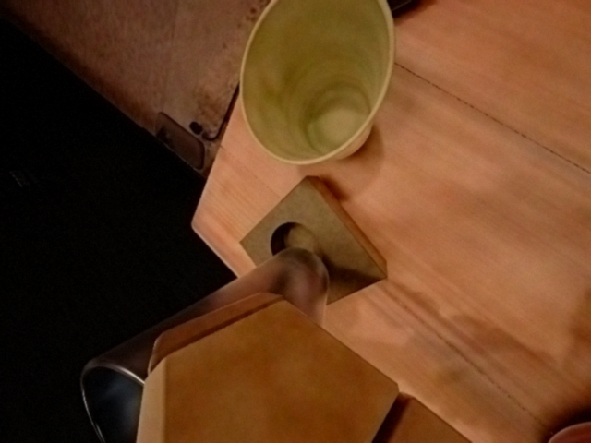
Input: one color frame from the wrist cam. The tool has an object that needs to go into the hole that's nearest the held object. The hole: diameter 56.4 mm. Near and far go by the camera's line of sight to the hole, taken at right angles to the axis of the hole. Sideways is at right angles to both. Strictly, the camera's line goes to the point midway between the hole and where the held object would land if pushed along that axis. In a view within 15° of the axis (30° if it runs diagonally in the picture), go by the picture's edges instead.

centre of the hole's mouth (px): [294, 250]
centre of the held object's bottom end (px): [300, 274]
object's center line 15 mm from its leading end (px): [293, 284]
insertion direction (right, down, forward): [0.42, -0.22, 0.88]
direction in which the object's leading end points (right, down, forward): [0.35, -0.23, 0.91]
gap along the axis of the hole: 27.1 mm
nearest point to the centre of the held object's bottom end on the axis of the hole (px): [281, 261]
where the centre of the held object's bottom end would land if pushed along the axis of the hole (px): [311, 260]
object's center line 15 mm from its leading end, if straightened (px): [291, 283]
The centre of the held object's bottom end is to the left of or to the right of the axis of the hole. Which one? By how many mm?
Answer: 18.0 mm right
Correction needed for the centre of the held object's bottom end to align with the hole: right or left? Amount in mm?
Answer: 18.0 mm left
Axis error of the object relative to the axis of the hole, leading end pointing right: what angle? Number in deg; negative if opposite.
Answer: -4
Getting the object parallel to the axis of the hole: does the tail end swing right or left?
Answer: left
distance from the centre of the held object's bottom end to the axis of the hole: 18.9 mm
